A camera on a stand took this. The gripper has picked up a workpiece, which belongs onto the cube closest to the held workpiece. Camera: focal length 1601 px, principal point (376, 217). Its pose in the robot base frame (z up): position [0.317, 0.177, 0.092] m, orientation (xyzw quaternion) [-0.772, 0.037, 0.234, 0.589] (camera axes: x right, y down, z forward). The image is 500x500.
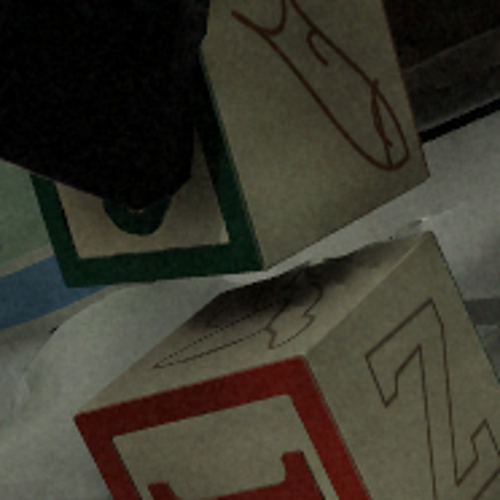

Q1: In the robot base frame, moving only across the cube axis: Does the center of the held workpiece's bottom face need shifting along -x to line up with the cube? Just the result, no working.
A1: No

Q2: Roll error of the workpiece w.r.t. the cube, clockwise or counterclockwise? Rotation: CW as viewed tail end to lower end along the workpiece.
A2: Clockwise

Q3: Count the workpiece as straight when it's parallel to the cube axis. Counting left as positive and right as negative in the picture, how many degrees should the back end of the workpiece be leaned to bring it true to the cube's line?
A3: 9°

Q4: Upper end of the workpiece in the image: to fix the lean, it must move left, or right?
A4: left

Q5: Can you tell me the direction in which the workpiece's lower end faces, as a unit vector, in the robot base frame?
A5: [-0.15, -0.04, -0.99]

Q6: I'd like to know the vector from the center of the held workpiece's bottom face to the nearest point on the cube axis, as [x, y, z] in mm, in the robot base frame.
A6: [2.3, -13.5, 0.0]

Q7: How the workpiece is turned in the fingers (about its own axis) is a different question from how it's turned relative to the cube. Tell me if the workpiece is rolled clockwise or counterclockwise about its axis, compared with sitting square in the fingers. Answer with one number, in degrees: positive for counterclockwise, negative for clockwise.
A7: -10

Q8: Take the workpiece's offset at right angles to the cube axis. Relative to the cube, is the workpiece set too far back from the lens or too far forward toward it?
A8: Too far back from the lens, 13.3 mm.

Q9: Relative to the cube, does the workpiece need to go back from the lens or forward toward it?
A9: Forward toward the lens, 13.3 mm.

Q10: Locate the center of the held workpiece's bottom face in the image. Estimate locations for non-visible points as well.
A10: (251, 233)

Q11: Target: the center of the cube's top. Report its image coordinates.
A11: (256, 318)

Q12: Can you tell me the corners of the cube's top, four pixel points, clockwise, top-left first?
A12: (67, 416), (221, 290), (434, 226), (301, 354)

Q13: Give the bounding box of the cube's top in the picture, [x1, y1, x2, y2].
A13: [67, 226, 434, 416]

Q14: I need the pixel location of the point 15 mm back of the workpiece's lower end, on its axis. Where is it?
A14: (213, 104)

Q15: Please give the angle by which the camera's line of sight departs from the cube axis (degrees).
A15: 77

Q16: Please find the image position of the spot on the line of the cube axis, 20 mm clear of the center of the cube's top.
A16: (172, 143)

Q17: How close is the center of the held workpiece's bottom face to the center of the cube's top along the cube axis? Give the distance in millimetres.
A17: 5.9 mm

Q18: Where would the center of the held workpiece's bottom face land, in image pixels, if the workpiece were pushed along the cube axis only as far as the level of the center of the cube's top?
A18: (273, 281)
